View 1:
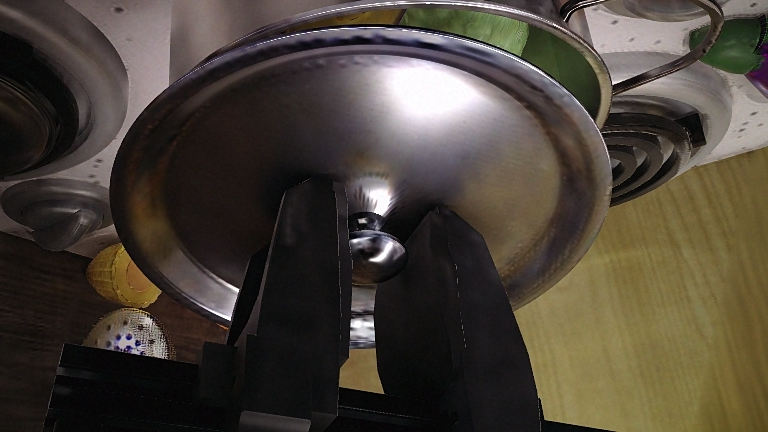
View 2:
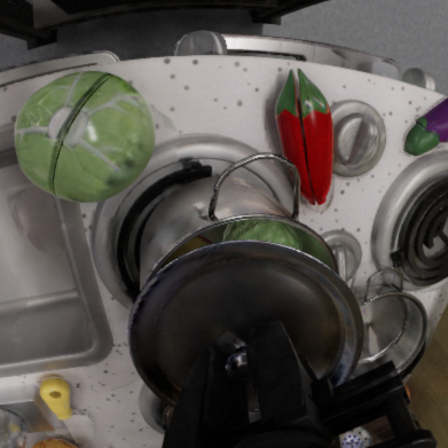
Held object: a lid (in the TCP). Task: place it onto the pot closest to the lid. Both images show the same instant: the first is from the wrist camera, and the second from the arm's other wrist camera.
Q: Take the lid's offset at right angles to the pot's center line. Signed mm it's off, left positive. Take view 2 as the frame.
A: 5.0 mm
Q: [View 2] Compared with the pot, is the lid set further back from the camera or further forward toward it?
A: Further back
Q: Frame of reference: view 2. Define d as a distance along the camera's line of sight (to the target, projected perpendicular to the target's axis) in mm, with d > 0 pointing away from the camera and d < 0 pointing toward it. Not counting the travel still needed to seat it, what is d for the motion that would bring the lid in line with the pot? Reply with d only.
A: -3.9
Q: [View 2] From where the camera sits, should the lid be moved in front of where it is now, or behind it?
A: in front
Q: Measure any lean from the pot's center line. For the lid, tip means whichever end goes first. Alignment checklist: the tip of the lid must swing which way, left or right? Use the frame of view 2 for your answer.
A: left
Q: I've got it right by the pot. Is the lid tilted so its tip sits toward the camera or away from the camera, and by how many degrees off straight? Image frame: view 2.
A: Tip away from the camera, 11°
